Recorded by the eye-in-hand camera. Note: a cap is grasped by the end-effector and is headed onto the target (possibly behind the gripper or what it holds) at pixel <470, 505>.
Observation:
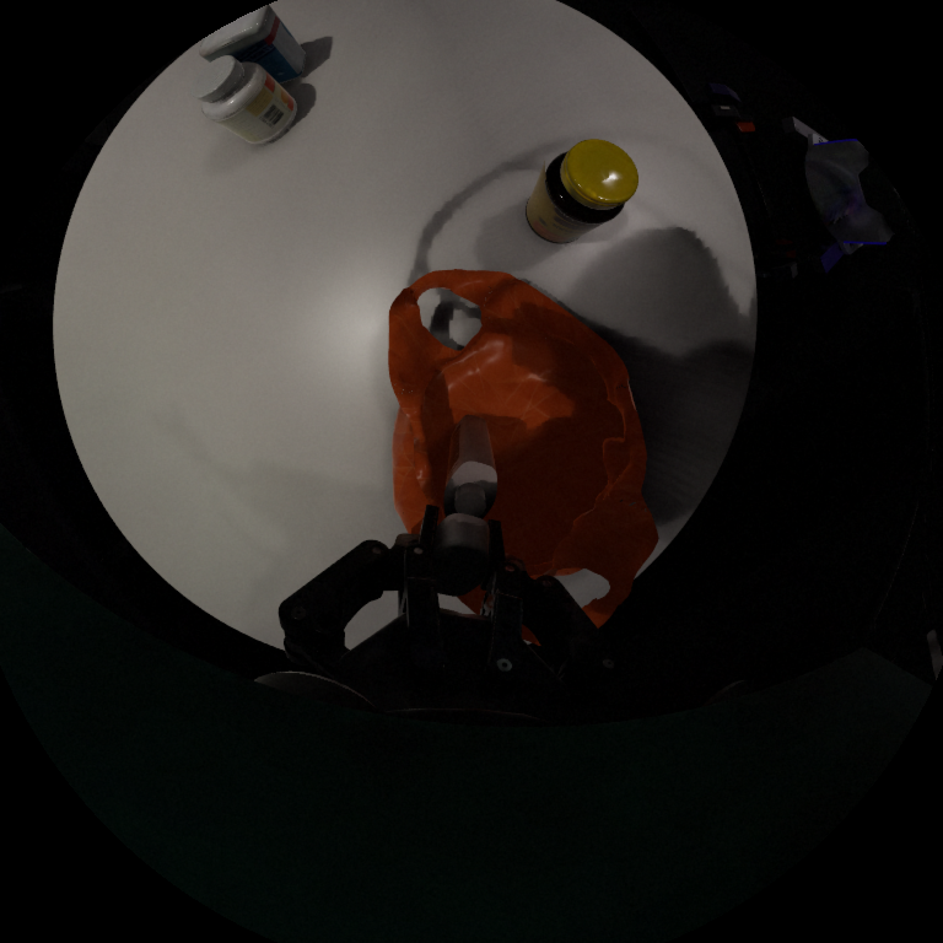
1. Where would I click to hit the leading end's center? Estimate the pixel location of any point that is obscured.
(458, 542)
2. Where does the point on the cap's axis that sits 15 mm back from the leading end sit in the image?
(456, 564)
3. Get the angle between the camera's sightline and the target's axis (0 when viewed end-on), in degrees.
32
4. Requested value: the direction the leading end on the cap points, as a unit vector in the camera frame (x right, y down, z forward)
[0.05, -0.62, 0.79]
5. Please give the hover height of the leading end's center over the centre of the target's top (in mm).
21.0
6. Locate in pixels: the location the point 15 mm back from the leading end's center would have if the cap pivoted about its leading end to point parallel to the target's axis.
(458, 560)
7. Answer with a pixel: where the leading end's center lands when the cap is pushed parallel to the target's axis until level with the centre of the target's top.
(459, 521)
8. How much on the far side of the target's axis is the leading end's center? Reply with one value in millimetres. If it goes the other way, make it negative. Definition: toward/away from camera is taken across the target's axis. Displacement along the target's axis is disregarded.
10.8
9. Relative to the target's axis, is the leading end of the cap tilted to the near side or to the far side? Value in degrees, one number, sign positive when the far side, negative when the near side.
-12
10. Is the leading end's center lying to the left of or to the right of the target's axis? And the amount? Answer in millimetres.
6.5 mm left
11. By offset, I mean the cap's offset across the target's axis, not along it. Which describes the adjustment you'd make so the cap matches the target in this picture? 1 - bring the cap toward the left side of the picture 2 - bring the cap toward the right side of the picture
2
